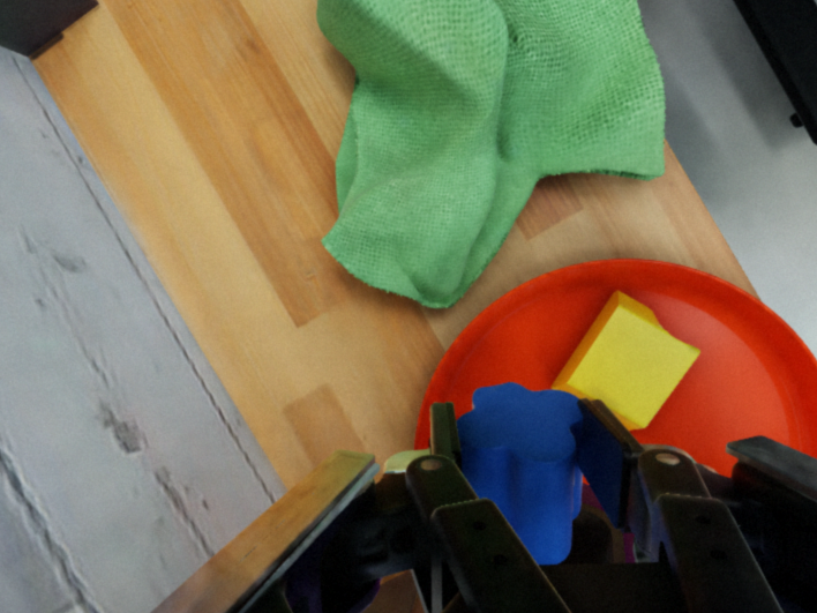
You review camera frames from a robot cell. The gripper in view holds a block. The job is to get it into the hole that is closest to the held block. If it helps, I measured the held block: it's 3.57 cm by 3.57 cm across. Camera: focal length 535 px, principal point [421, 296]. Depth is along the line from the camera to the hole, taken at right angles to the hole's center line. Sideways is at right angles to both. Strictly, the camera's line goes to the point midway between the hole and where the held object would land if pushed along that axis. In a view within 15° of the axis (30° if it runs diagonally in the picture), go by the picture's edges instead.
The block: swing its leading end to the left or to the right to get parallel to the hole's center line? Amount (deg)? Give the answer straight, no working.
Left, 8.8°
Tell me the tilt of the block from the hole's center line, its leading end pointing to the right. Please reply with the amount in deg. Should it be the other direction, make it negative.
8.8
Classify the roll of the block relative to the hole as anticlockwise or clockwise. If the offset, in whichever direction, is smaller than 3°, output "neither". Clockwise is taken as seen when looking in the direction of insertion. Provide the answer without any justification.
Clockwise
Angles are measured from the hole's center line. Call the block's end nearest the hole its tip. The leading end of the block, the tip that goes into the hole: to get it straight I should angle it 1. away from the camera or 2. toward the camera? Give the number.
2
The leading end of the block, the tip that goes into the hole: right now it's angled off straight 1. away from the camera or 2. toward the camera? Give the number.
1
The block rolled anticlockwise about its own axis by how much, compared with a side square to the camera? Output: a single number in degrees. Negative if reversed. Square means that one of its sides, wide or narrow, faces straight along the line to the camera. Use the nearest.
-15.7
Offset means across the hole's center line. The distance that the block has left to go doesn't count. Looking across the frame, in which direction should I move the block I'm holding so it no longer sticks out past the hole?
To the right.
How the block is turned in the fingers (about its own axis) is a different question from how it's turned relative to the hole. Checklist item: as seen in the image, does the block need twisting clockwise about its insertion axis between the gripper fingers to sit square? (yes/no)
No
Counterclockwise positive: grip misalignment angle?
-25.6°
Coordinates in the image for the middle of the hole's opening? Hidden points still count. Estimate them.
[556, 534]
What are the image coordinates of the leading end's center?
[520, 514]
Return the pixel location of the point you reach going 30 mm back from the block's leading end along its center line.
[520, 442]
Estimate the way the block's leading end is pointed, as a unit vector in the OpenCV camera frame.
[0.08, 0.91, 0.41]
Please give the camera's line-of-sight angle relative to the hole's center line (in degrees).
53.4°
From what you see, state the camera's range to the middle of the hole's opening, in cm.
20.1 cm
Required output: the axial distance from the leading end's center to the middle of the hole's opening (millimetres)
6 mm
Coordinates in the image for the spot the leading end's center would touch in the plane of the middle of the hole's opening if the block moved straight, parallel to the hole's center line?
[517, 529]
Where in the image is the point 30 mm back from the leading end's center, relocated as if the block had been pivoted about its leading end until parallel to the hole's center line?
[538, 435]
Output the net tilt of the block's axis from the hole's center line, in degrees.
14.5°
